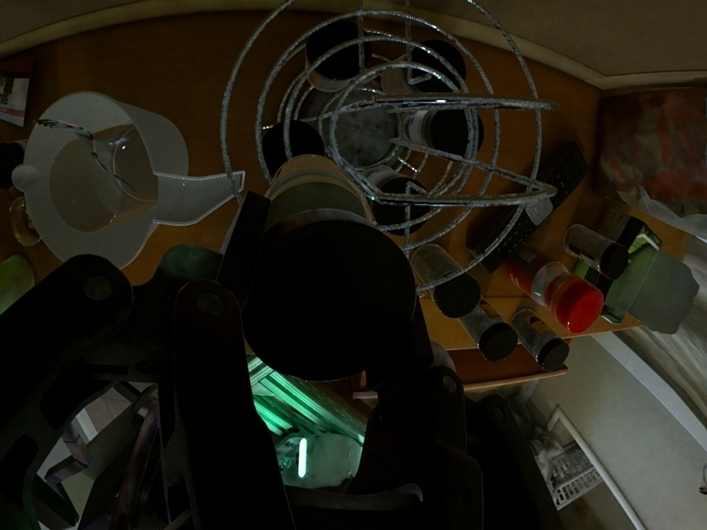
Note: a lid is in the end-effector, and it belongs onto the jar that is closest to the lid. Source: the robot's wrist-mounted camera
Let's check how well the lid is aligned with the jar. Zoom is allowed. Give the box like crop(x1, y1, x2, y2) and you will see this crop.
crop(180, 140, 440, 400)
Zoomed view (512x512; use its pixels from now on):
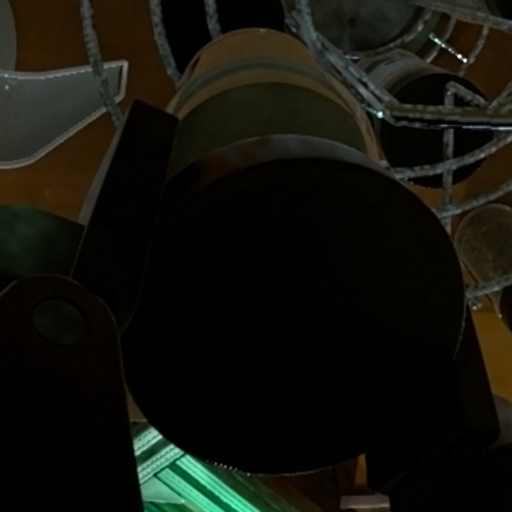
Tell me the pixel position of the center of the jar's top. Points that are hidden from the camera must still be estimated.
[264, 177]
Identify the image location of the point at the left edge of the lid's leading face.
[120, 324]
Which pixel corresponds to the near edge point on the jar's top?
[252, 77]
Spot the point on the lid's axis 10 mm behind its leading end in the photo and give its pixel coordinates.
[295, 327]
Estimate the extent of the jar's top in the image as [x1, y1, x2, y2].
[165, 78, 363, 267]
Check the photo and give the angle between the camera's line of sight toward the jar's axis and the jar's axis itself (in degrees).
17°
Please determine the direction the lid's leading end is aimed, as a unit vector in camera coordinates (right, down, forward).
[-0.27, -0.36, 0.89]
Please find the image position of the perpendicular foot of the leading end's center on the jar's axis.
[275, 257]
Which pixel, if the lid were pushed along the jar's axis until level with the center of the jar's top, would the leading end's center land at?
[268, 205]
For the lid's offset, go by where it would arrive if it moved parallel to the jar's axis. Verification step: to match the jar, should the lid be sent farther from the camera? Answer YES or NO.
NO
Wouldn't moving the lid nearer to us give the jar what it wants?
Yes
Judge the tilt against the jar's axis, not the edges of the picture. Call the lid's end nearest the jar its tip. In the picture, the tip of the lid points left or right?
left
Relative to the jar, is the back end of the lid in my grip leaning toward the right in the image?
Yes
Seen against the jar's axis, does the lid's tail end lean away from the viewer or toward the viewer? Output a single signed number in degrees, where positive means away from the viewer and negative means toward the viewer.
-1
